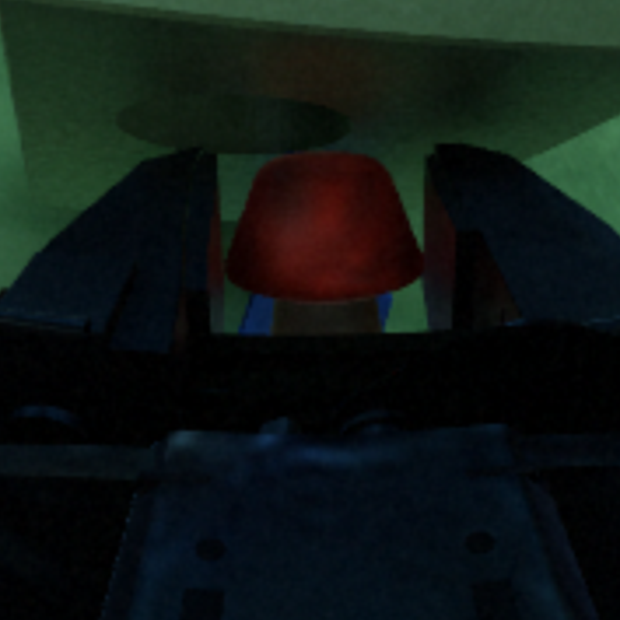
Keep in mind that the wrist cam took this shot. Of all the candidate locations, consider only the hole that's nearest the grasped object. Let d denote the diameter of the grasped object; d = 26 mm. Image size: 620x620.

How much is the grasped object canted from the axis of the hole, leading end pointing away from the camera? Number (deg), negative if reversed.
-16

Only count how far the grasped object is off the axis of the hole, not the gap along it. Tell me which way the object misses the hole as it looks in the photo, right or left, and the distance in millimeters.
Right, 11.6 millimeters

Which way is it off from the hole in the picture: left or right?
Right

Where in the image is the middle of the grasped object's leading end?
(322, 151)

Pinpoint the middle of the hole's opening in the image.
(234, 128)

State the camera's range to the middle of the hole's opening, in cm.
11.1 cm

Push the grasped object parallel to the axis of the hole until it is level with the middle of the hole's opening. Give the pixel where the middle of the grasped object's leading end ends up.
(321, 127)

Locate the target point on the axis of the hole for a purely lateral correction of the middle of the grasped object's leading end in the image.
(233, 152)
